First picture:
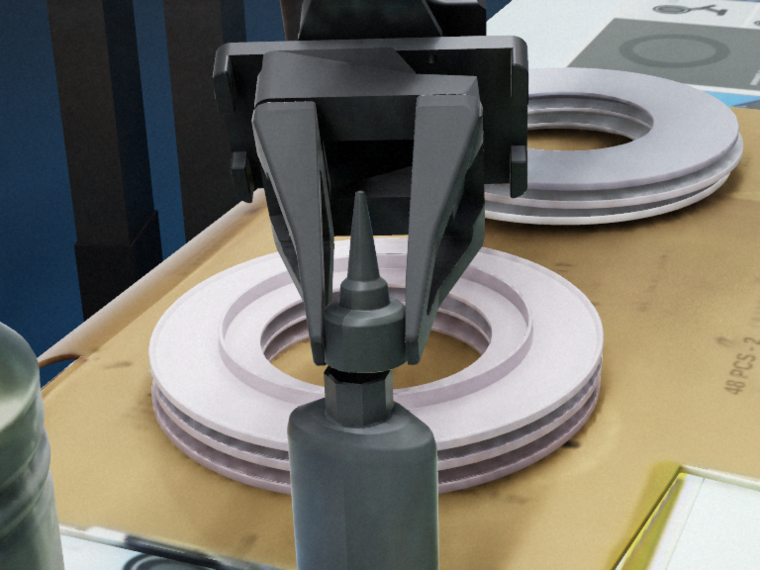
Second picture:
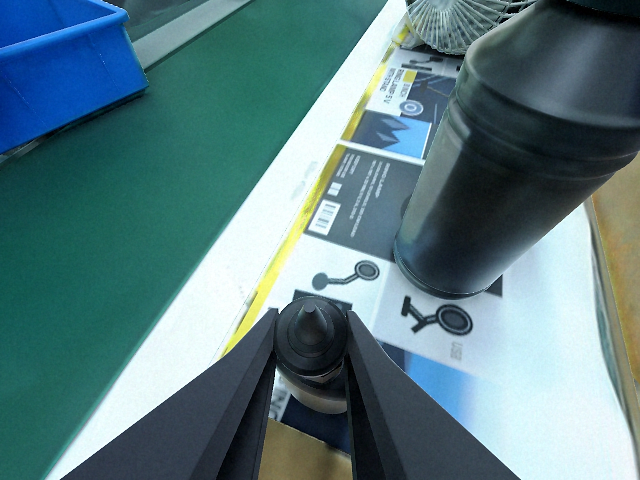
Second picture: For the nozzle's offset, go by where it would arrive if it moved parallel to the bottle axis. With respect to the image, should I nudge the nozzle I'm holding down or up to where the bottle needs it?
down
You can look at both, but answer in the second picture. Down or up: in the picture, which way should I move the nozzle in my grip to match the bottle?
down
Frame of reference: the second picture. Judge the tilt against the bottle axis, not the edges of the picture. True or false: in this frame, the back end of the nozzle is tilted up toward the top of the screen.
False
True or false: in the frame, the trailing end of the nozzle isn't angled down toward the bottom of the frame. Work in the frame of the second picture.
False
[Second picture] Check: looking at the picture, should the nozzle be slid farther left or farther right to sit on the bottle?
Farther right
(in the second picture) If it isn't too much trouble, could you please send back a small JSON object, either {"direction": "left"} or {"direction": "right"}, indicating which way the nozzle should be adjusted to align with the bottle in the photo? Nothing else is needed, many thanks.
{"direction": "right"}
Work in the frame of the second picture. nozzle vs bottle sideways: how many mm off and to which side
2.9 mm, left
